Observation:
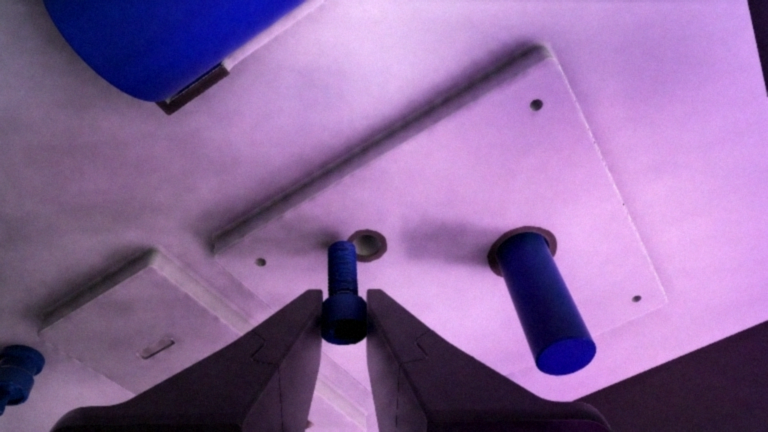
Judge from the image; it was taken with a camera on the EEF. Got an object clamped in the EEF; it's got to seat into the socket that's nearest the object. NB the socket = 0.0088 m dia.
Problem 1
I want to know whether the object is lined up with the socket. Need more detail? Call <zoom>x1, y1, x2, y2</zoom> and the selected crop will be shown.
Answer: <zoom>280, 190, 440, 350</zoom>
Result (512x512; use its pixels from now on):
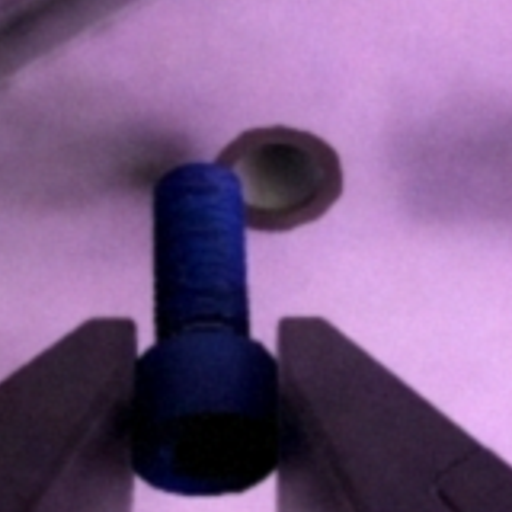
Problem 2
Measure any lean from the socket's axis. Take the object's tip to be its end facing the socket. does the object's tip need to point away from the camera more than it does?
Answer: yes
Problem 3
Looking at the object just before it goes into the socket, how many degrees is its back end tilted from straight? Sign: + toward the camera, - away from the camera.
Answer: -8°
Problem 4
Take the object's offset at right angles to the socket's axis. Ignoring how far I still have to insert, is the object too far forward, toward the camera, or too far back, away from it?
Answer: It's too far forward.
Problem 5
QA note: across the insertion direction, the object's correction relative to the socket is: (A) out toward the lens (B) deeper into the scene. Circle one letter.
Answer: B
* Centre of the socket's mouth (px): (276, 180)
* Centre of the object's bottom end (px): (197, 191)
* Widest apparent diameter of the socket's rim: 95 px
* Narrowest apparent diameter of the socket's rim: 71 px
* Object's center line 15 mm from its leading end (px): (202, 325)
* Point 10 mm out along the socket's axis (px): (284, 254)
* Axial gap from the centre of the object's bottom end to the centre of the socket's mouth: 4 mm
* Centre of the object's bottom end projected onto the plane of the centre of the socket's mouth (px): (196, 164)
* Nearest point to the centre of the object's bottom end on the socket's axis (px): (279, 206)
